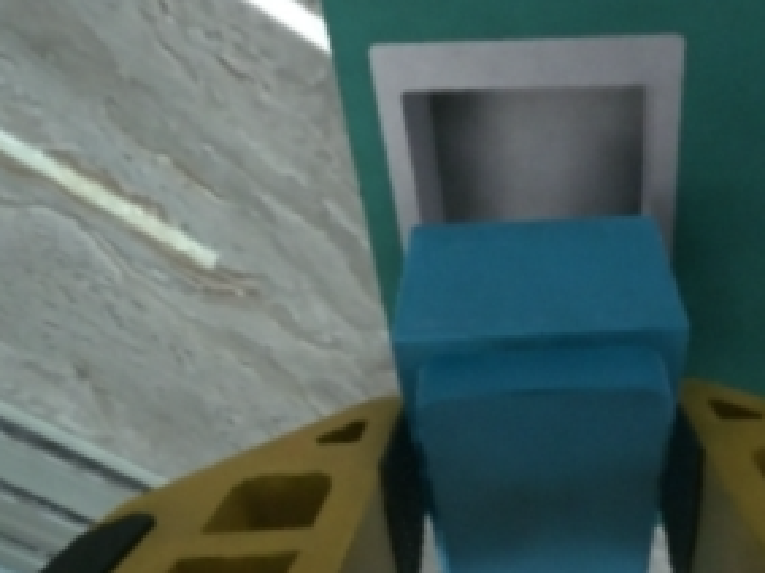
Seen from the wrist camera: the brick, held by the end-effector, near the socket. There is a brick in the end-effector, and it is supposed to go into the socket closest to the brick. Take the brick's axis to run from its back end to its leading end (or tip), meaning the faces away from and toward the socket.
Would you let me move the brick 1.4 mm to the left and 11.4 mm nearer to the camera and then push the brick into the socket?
No. Tilt the brick's back end 7 deg to the left and 7 deg nearer to the camera, pivoting on its leading end. Then make that move, and slide it straight in.
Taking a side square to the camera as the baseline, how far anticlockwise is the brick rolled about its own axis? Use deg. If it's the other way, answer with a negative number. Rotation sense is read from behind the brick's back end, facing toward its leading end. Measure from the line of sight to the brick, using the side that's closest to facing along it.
-1
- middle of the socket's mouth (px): (537, 286)
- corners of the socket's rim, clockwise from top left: (399, 91), (655, 84), (641, 435), (453, 430)
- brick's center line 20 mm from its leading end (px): (544, 503)
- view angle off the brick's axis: 52 deg
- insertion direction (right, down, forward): [0.08, -0.48, 0.87]
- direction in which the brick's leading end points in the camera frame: [-0.03, -0.58, 0.81]
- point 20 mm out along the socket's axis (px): (527, 379)
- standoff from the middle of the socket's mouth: 8.4 mm
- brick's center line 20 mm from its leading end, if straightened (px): (527, 491)
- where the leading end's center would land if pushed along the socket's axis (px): (540, 341)
